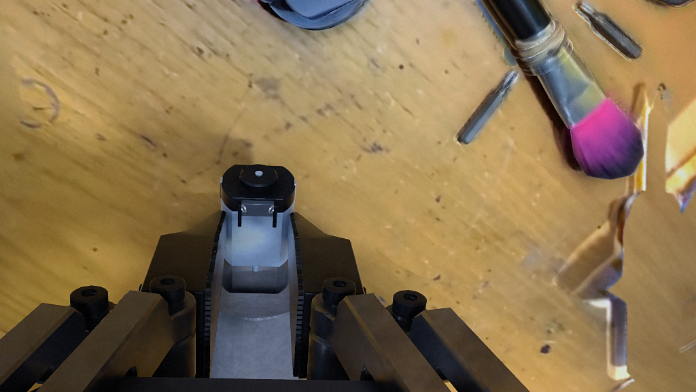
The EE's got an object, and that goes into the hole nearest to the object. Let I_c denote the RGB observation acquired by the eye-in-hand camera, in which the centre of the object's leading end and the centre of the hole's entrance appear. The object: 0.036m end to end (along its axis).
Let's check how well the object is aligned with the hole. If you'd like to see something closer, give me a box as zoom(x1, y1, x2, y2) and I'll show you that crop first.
zoom(110, 90, 350, 330)
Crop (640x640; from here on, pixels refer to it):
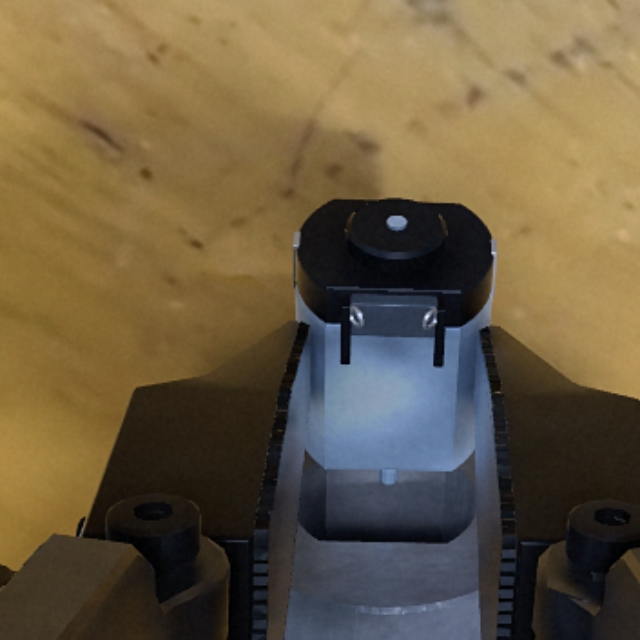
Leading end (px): [388, 479]
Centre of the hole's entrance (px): [385, 498]
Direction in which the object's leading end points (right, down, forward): [-0.11, 0.78, 0.62]
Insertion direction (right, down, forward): [-0.10, 0.86, 0.49]
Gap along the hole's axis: 2.4 mm
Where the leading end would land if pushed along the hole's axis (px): [387, 497]
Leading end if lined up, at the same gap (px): [385, 481]

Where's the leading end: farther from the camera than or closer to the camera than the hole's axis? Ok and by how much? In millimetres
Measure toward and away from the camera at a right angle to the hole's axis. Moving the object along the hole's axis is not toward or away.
Farther, 0.3 mm

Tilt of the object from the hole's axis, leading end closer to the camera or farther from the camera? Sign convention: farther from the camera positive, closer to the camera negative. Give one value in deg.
9

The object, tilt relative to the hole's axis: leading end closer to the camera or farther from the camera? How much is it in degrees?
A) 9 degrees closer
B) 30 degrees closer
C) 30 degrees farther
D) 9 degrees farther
D
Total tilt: 9 degrees
